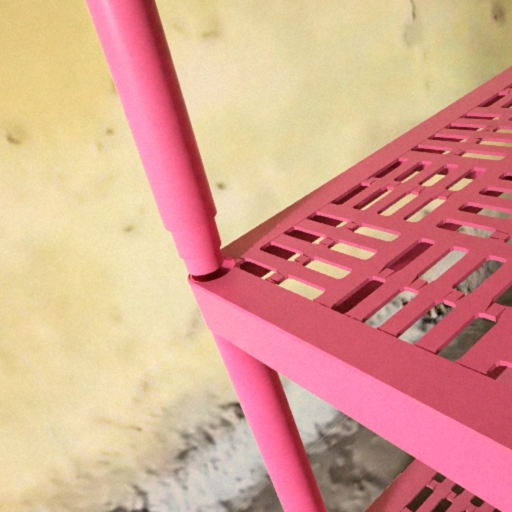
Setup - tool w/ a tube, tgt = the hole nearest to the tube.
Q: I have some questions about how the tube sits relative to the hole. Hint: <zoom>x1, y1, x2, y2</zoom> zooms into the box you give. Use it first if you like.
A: <zoom>120, 140, 300, 320</zoom>
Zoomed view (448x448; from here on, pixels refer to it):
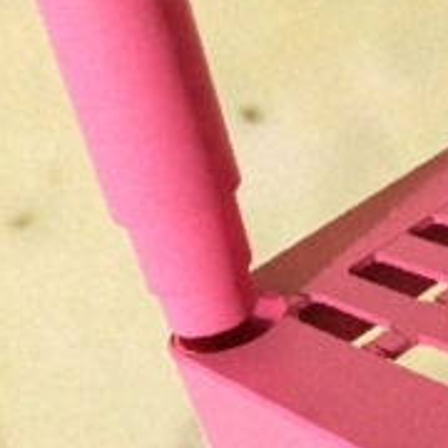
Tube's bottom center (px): (212, 311)
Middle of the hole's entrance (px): (231, 321)
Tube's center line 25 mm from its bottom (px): (174, 193)
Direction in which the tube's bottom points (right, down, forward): [0.23, 0.85, 0.47]
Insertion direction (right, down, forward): [0.28, 0.84, 0.47]
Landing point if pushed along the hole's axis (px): (218, 327)
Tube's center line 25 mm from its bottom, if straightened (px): (167, 195)
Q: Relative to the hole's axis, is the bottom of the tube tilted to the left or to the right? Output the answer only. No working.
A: Left
